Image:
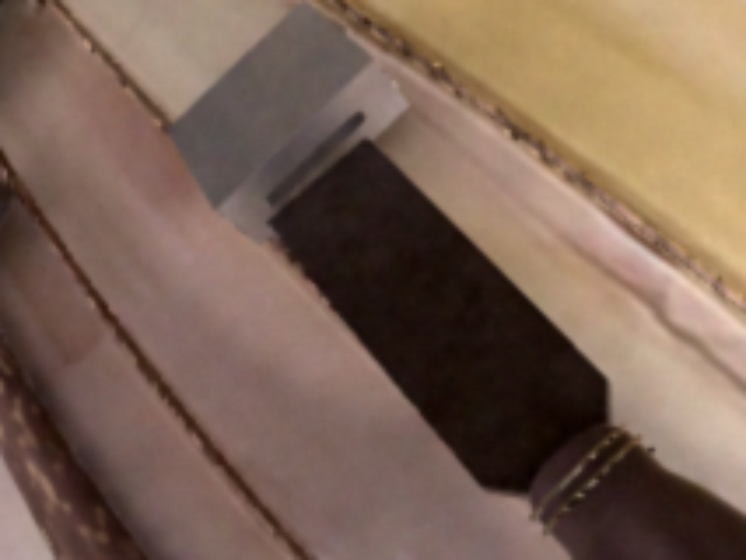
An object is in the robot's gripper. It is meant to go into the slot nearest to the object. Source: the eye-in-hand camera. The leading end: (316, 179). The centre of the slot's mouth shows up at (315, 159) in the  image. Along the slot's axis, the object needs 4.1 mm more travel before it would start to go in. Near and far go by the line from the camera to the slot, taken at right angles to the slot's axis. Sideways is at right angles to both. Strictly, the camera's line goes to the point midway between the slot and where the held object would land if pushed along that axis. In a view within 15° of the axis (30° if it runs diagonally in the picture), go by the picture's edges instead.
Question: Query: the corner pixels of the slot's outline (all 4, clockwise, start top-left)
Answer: (261, 200), (359, 108), (368, 118), (271, 209)

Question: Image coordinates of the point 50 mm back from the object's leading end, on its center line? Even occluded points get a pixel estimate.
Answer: (406, 280)

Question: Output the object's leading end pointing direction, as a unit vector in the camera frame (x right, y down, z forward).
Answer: [-0.49, -0.47, 0.73]

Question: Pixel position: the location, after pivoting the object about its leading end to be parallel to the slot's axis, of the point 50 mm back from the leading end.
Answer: (404, 283)

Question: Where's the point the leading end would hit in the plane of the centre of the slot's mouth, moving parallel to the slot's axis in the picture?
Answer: (310, 172)

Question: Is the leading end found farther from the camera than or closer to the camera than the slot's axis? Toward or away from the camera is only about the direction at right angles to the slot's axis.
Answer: Farther

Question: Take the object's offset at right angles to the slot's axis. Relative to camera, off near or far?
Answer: Far

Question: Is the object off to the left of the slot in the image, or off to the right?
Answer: It's off to the left.

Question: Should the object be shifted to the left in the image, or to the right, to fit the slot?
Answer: It should be shifted to the right.

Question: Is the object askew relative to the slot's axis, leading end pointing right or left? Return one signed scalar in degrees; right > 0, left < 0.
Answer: -1

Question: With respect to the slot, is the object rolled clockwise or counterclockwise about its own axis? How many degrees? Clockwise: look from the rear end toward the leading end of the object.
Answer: Clockwise, 5°

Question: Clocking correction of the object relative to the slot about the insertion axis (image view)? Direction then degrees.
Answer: CCW 5 deg
